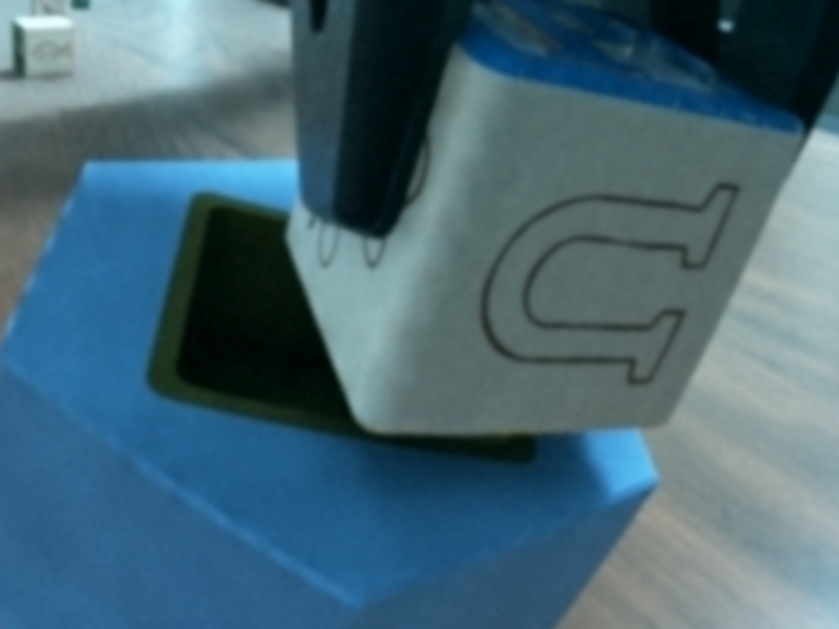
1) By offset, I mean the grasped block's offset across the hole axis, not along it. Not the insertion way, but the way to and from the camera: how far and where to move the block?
4 mm farther from the camera
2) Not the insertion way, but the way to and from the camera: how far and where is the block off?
4 mm too close to the camera
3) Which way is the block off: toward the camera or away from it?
Toward the camera, 4 mm.
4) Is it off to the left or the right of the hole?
right
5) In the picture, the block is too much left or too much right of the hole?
Too much right
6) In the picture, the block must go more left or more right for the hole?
More left
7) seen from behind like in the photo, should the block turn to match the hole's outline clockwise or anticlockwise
clockwise
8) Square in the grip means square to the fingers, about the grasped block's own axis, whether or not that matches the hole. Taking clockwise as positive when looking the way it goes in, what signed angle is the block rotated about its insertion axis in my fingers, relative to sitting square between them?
-5.3°
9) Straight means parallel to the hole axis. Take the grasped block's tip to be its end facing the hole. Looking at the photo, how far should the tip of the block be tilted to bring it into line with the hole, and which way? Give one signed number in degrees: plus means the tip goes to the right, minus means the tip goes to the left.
-1.8°
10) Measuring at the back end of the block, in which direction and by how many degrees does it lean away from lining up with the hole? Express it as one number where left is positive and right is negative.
+1.8°
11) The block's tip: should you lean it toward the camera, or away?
away
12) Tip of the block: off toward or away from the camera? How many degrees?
Toward, 3.8°
